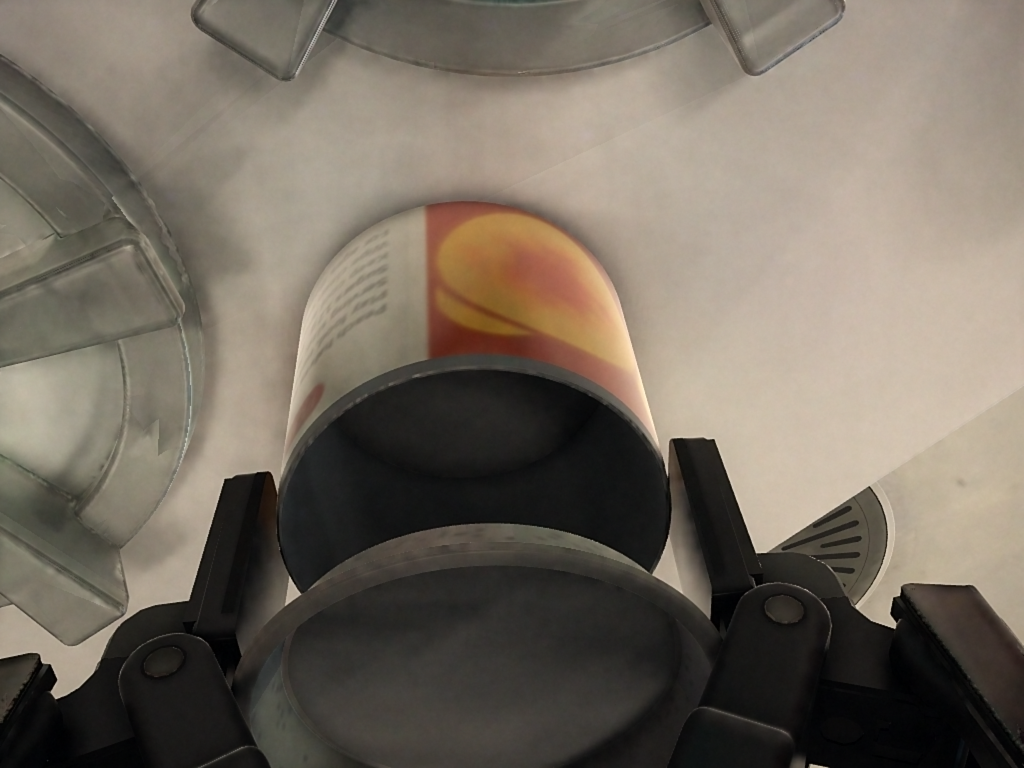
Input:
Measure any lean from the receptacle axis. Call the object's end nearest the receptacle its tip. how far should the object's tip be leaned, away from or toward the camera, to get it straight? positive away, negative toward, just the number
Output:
+5°

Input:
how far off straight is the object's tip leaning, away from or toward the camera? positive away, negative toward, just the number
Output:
-5°

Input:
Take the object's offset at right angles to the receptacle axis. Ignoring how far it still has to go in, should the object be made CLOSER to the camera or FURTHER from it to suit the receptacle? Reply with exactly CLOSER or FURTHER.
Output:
CLOSER
